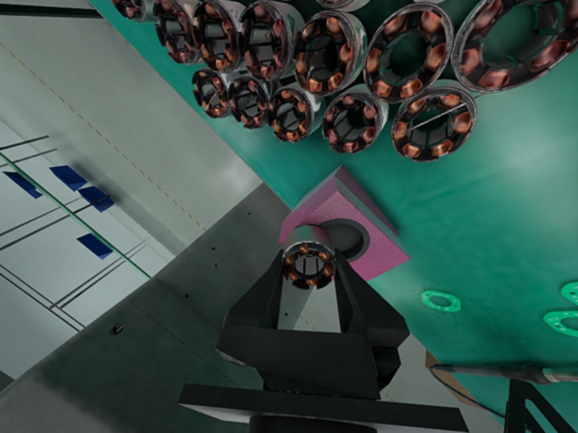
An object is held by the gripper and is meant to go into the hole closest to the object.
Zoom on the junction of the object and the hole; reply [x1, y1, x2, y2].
[210, 150, 420, 360]
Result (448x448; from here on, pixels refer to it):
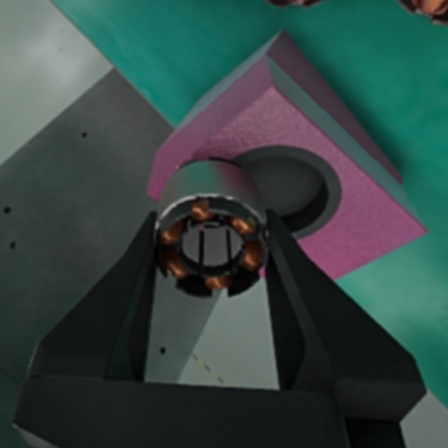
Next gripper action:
Tilt the object's tail end 8.9° farther from the camera, pivoting on its leading end. Move the object 28.5 mm right and 8.6 mm farther from the camera. Then slide it straight in.
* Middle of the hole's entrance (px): x=273, y=198
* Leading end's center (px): x=210, y=196
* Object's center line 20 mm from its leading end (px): x=210, y=222
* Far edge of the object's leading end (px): x=214, y=233
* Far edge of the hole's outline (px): x=274, y=235
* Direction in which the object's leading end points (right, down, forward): [0.10, -0.40, 0.91]
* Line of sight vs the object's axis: 31.5°
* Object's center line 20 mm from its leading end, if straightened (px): x=209, y=228
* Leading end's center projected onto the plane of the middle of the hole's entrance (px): x=210, y=187
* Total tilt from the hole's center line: 9.1°
